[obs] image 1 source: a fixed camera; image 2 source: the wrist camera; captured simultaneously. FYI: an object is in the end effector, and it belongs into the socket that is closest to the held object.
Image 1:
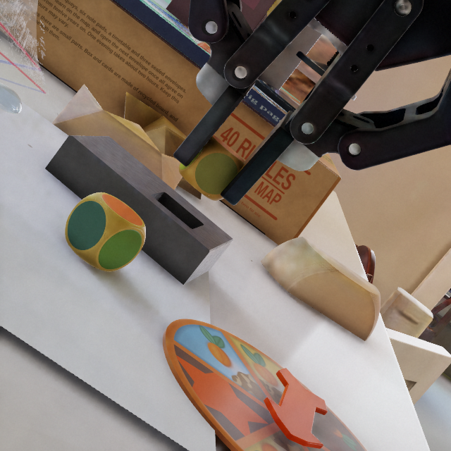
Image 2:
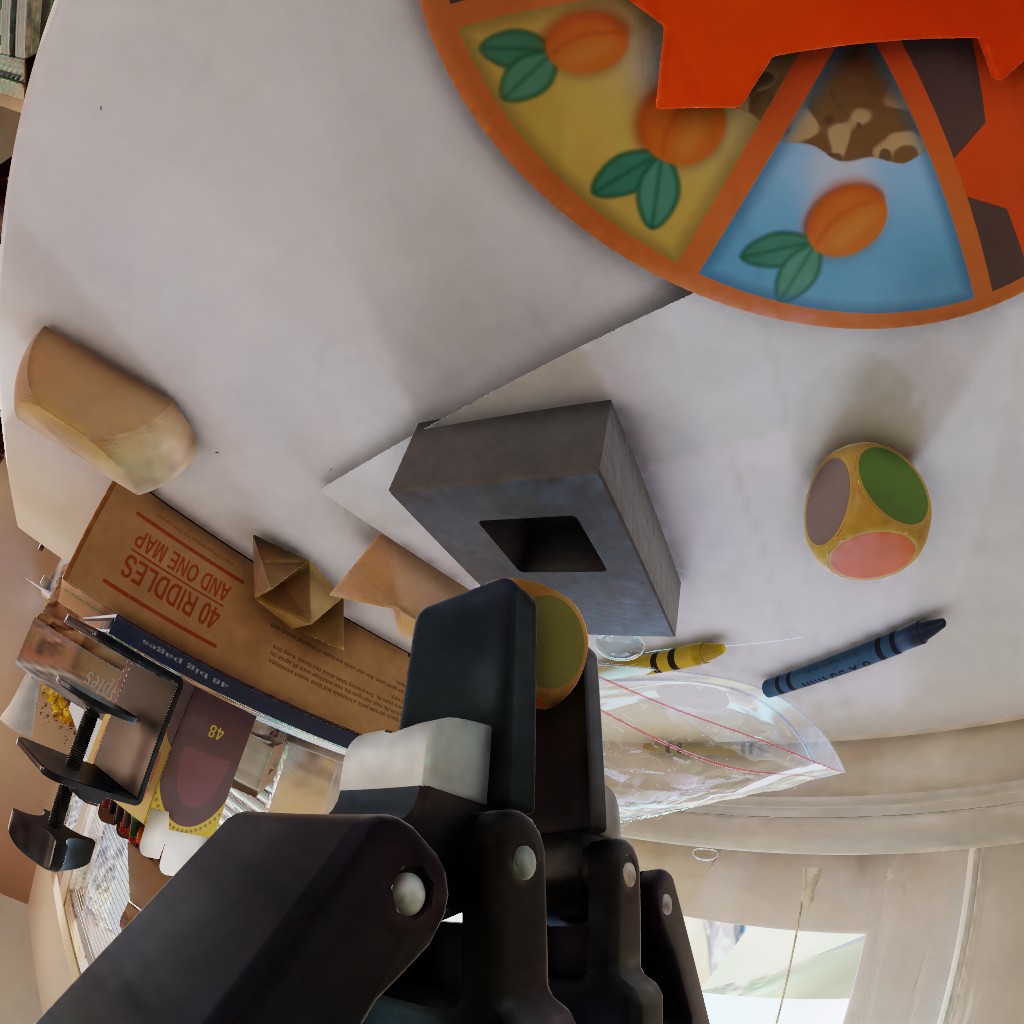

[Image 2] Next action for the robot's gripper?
Swing the object's tail end 4° right, pivoting on its leading end. Turn it 26° clockwise, as seen from its tail end. Then guide it straight in.
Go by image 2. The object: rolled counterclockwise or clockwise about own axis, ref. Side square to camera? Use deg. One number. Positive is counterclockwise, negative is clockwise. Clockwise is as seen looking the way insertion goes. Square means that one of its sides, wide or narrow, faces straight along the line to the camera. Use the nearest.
-33
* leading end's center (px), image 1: (196, 185)
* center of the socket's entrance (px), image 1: (177, 210)
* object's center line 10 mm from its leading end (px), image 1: (213, 166)
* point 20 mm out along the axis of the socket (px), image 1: (208, 170)
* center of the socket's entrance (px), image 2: (544, 547)
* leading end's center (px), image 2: (531, 600)
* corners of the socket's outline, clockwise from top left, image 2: (476, 520), (575, 515), (608, 571), (520, 572)
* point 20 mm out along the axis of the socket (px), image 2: (522, 637)
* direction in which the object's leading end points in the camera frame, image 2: [0.29, -0.81, 0.52]
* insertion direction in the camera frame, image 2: [0.23, -0.82, 0.52]
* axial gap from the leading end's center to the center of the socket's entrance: 12.3 mm
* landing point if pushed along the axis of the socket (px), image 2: (544, 547)
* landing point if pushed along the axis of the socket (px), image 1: (177, 209)
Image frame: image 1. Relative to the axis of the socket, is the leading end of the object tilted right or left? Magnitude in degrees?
2° left
